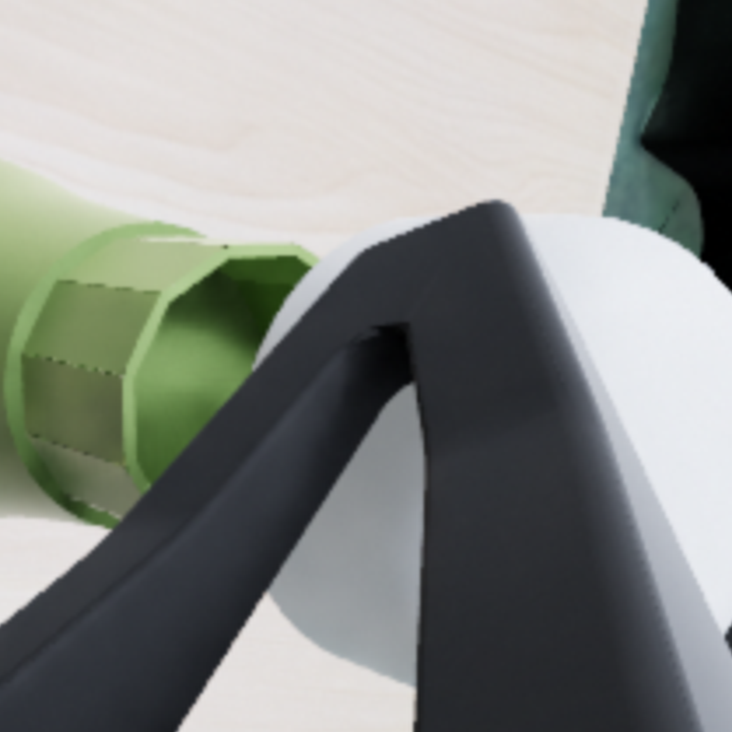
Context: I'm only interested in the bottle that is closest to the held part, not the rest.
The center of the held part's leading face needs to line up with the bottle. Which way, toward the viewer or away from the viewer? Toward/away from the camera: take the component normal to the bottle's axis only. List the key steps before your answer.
Leading end at [421, 442], bottle at [265, 402]
Gap along the axis ≈ 29.6 mm
Pushed straight on, it lands at [246, 402]
Its miss has a component of 17.7 px toward the viewer
Scale that way ≈ 7.1 px/mm
Offset = 17.7 / 7.1 = 2.5 mm
So: Away
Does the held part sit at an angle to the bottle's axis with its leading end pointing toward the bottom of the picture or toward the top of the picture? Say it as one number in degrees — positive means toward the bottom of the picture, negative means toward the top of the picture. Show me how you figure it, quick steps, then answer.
Leading end at [421, 442]
30 mm back along its center line: [682, 495]
If it were straight, that would be at [679, 502]
The difference has a component of 7.2 px toward the top of the picture
At about 12.75 px/mm, that's 7.2 / 12.75 = 0.6 mm
Its rear end leans asin(0.6 / 30) = 1° that way, so its leading end points toward the bottom of the picture
So: 1
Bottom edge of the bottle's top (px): [228, 562]
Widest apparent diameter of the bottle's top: 323 px
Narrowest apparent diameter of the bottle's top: 261 px
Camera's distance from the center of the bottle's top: 14.4 cm
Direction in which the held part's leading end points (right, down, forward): [-0.67, -0.11, 0.73]
